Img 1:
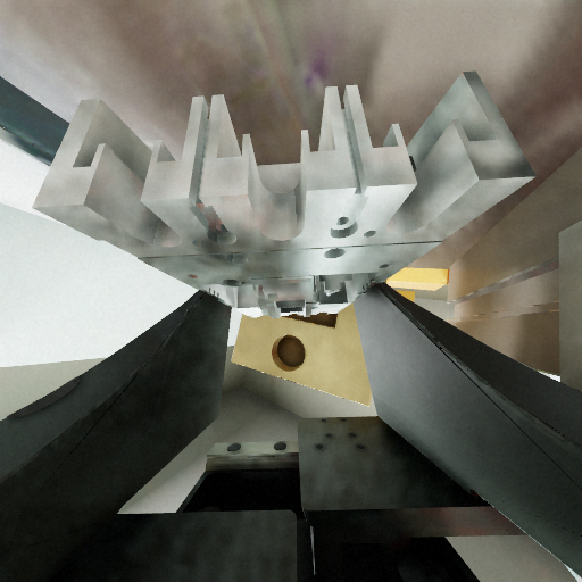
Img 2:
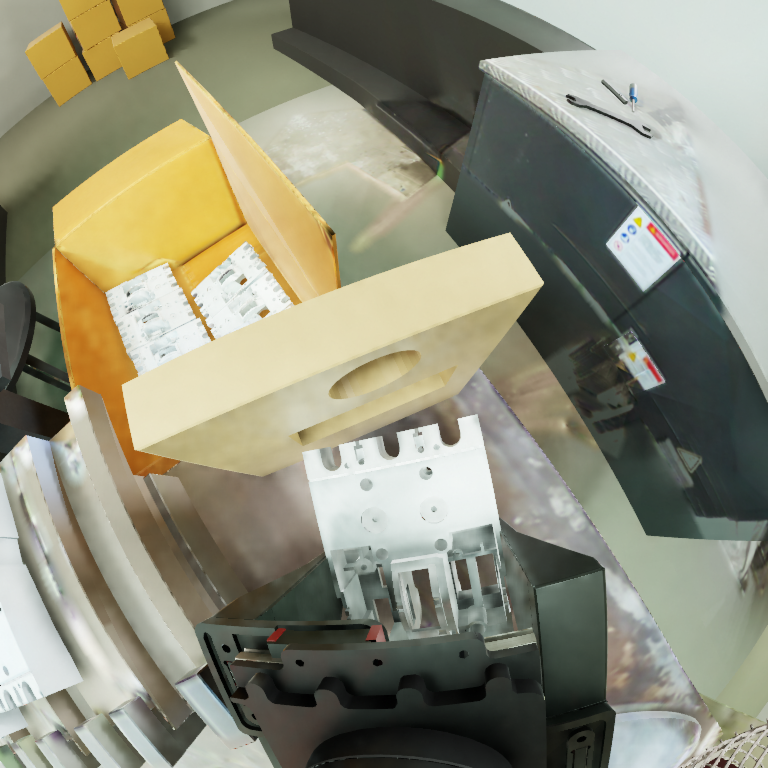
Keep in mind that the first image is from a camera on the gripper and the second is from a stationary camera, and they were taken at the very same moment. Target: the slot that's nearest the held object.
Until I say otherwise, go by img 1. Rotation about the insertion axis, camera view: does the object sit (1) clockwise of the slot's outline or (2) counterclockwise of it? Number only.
2

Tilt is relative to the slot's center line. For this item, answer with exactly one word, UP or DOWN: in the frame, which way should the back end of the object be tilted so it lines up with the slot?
DOWN

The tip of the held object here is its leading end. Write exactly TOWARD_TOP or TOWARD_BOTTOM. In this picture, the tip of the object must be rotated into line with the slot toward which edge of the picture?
TOWARD_TOP

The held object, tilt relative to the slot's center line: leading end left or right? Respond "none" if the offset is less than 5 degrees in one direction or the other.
Left

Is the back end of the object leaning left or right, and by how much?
Right, 13°

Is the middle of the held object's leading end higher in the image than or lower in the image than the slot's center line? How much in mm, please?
Higher, 2.8 mm

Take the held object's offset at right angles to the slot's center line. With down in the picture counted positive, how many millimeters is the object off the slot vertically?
-2.8 mm
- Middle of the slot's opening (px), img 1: [297, 303]
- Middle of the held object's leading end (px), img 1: [292, 298]
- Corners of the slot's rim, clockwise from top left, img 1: [266, 281], [341, 293], [335, 328], [259, 312]
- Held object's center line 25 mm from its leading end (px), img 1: [291, 290]
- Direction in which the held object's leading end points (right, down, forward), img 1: [0.03, 0.28, 0.96]
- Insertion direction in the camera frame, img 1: [0.25, 0.18, 0.95]
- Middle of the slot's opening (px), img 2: [375, 408]
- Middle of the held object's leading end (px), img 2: [392, 433]
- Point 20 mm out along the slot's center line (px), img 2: [393, 449]
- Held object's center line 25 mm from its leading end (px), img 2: [404, 488]
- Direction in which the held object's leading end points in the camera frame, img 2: [-0.21, -0.97, 0.14]
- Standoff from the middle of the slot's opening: 13.1 mm
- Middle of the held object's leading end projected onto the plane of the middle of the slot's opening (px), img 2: [380, 407]
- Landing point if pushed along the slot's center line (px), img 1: [295, 300]
